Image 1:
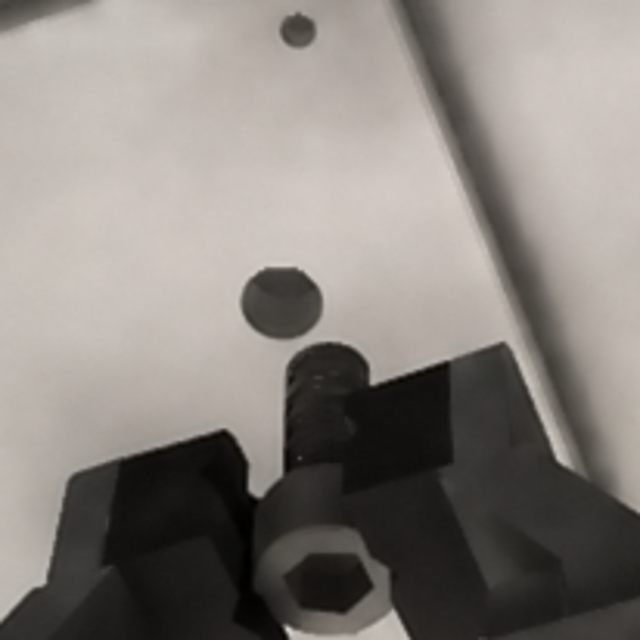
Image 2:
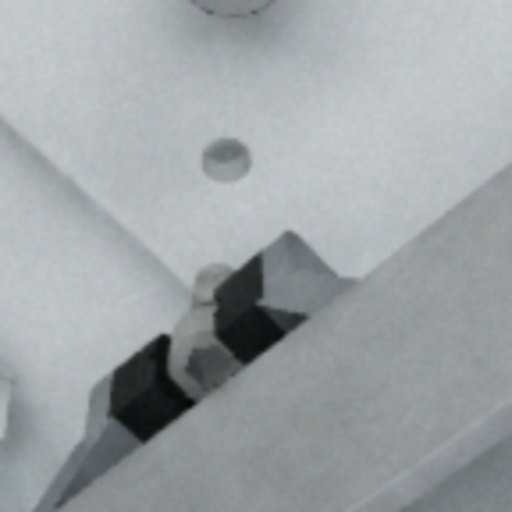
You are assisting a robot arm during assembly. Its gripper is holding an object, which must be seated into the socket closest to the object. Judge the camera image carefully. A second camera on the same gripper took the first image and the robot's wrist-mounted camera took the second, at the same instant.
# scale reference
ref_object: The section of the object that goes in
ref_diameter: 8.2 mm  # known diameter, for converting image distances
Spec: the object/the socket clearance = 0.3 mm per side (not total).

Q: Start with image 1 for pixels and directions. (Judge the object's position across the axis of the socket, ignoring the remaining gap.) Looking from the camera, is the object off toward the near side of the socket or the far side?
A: Near side
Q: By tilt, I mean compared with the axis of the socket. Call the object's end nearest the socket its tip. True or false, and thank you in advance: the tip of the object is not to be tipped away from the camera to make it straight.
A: False
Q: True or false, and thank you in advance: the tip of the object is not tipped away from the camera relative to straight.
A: True
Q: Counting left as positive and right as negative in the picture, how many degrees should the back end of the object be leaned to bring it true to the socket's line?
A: 3°
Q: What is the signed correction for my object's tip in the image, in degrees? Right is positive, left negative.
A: 3°
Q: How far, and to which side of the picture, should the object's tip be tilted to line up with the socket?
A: 3° to the right
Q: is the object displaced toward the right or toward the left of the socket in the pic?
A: toward the right
